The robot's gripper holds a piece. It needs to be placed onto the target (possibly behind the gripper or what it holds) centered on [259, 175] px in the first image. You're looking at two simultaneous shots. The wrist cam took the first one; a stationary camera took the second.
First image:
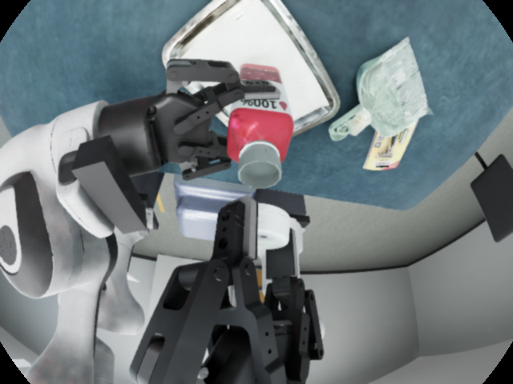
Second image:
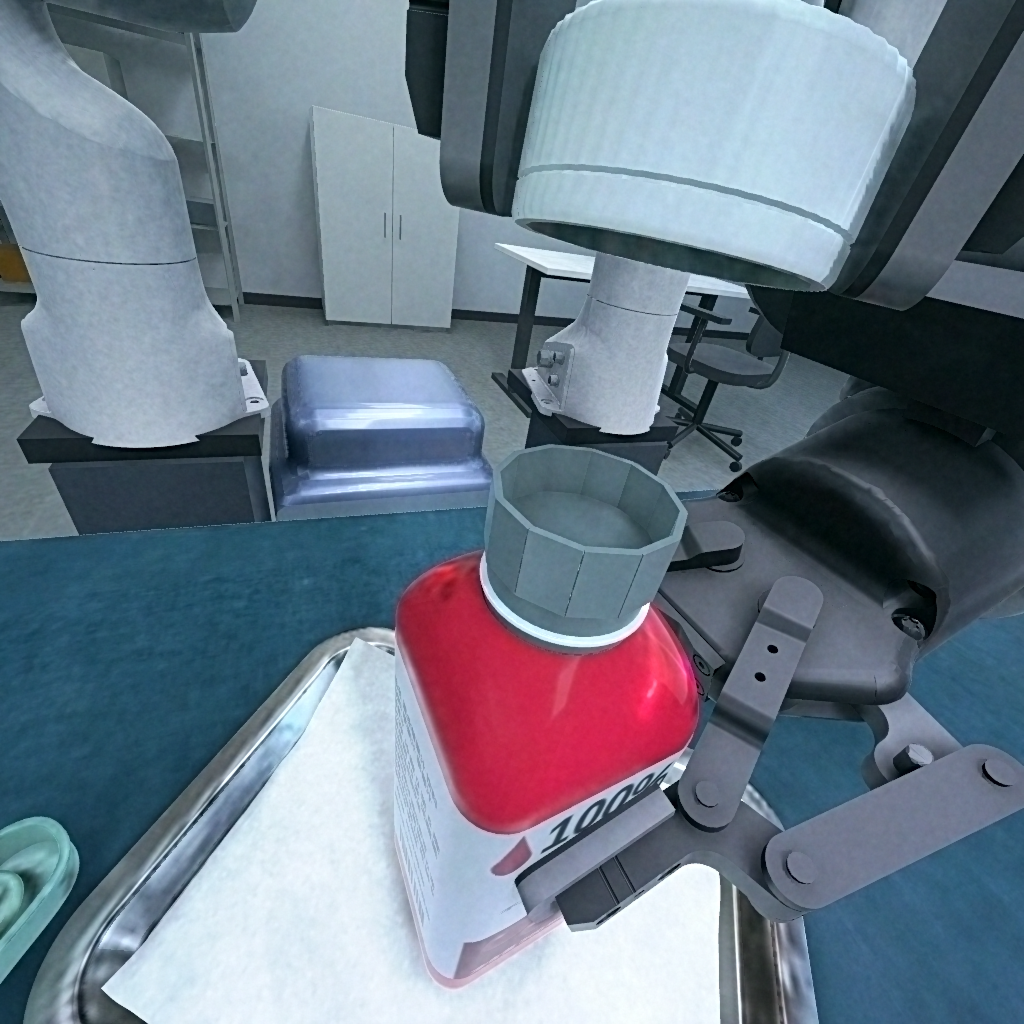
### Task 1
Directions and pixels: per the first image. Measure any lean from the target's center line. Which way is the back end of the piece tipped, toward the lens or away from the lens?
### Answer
Away from the lens
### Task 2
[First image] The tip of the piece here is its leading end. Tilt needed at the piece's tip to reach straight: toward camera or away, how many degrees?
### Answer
Away, 4°
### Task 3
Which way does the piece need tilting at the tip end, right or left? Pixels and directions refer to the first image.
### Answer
Left
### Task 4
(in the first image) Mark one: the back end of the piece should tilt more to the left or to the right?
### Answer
right
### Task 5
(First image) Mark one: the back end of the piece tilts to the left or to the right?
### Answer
left
